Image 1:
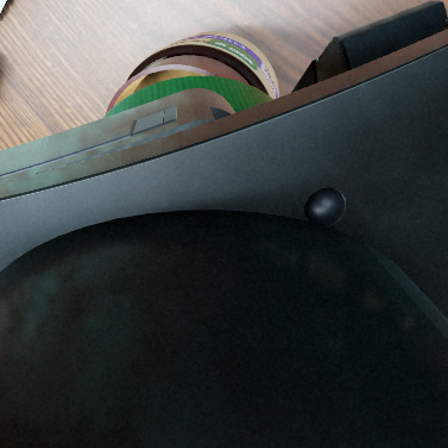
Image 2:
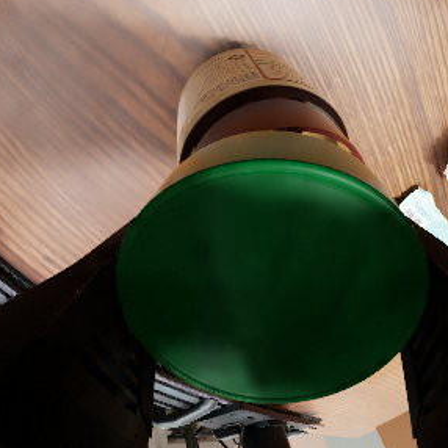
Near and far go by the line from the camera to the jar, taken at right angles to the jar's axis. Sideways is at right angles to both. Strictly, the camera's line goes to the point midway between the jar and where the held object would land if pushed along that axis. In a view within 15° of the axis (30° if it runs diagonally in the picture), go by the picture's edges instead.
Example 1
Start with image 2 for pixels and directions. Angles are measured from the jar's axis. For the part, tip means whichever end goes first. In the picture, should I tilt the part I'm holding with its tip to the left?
Yes

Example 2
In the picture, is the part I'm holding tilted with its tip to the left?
No

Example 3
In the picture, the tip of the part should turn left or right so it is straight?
left

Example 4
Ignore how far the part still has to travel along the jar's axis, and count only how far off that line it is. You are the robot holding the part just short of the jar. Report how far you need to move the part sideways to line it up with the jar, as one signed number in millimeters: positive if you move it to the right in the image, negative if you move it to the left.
+8.6 mm

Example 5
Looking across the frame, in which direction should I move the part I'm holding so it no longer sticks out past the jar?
To the right.

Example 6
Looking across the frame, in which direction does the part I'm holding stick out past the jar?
To the left.

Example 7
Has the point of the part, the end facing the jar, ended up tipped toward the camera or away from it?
Away from it

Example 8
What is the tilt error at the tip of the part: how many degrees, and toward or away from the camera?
20° away from the camera

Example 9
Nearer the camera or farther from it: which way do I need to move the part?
Farther from it.

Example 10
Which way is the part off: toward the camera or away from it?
Toward the camera, 6.5 mm.
